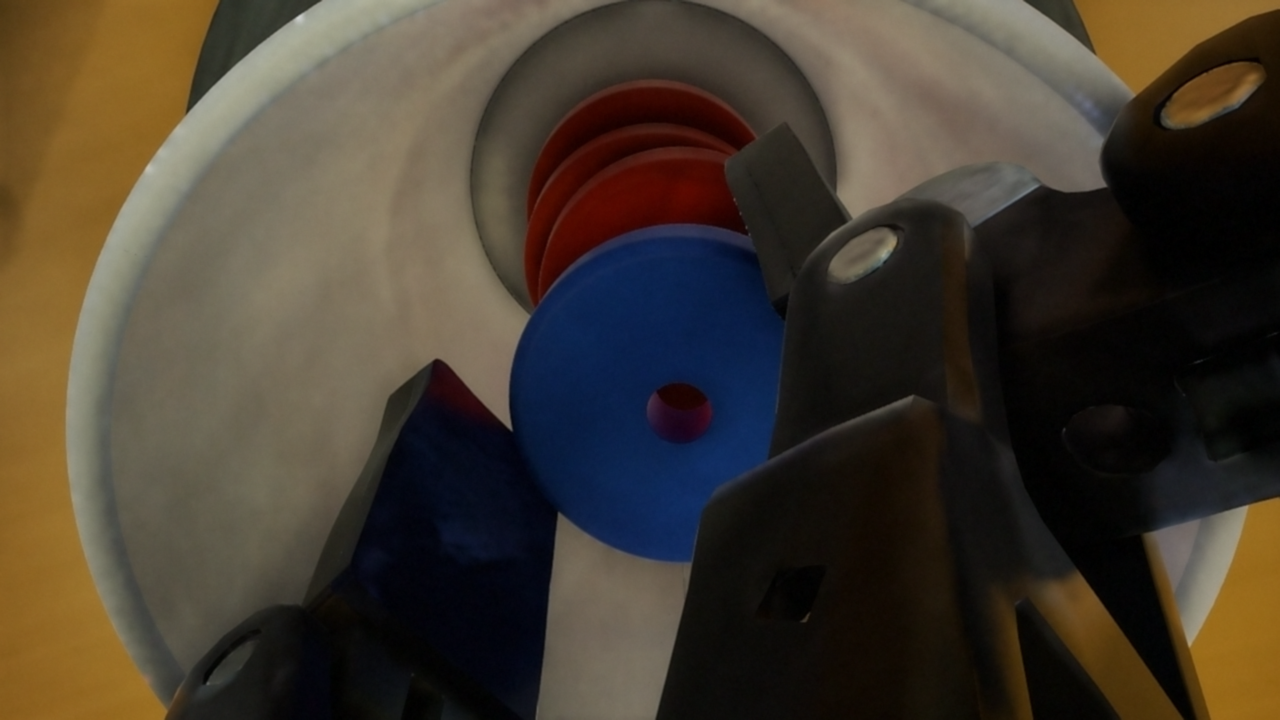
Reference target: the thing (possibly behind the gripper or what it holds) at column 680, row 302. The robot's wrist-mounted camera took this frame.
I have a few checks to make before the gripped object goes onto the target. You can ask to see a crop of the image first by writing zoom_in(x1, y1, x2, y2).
zoom_in(330, 0, 980, 650)
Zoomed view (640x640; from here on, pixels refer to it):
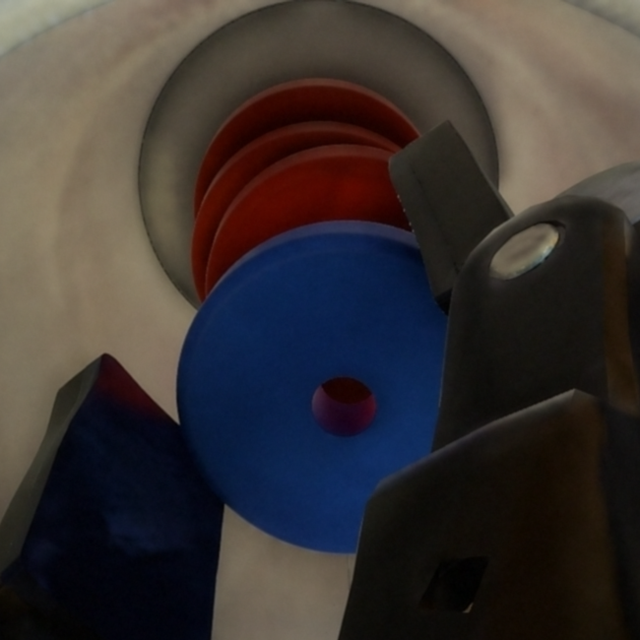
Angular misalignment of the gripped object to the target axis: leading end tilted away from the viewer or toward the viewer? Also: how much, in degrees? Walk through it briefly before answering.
If it were straight, the gripped object would be seen about 25° from end-on
It's seen about 20° from end-on
Its back end leans 25 - 20 = 5° toward the viewer, so its leading end points away from the viewer
Answer: Away, 5°
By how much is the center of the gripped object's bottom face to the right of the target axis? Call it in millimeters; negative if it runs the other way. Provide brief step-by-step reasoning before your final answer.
Leading end at (348, 375), target at (344, 298)
Gap along the axis ≈ 19.4 mm
Pushed straight on, it lands at (344, 313)
Its miss has a component of 1.7 px to the left
Scale that way ≈ 7.57 px/mm
Offset = 1.7 / 7.57 = 0.2 mm
Answer: -0.2
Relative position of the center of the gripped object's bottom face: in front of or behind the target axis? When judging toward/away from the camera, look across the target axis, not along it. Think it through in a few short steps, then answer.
Leading end at (348, 375), target at (344, 298)
Gap along the axis ≈ 19.4 mm
Pushed straight on, it lands at (344, 313)
Its miss has a component of 15.7 px away from the viewer
Scale that way ≈ 7.06 px/mm
Offset = 15.7 / 7.06 = 2.2 mm
Answer: Behind
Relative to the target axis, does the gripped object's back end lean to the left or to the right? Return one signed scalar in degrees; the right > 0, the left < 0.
-5
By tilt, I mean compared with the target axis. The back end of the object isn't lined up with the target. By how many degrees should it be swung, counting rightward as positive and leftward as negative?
+5°
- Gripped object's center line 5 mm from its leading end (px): (346, 391)
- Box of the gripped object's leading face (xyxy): [192, 218, 511, 519]
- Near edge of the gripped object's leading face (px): (338, 218)
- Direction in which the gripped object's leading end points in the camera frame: [0.10, -0.32, 0.94]
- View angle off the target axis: 21°
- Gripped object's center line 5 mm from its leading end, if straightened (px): (350, 395)
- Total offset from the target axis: 2.2 mm
